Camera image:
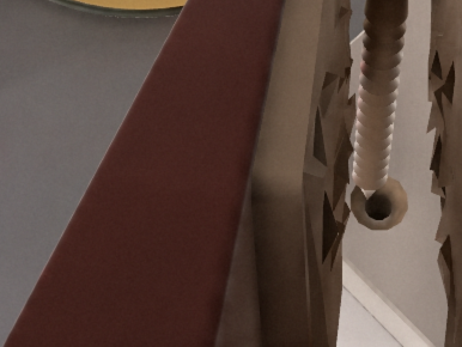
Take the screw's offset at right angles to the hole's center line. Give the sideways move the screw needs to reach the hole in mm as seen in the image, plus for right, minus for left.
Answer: +1 mm
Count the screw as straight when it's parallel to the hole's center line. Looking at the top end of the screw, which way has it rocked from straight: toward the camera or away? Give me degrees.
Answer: Away from the camera, 12°
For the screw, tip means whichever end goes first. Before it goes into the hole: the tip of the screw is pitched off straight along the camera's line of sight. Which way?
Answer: Toward the lens
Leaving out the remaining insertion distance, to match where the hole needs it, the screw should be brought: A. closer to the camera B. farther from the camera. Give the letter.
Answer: B
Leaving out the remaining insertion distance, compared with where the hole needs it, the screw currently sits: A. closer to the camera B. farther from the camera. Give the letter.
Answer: A
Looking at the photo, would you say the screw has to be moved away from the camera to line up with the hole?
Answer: Yes
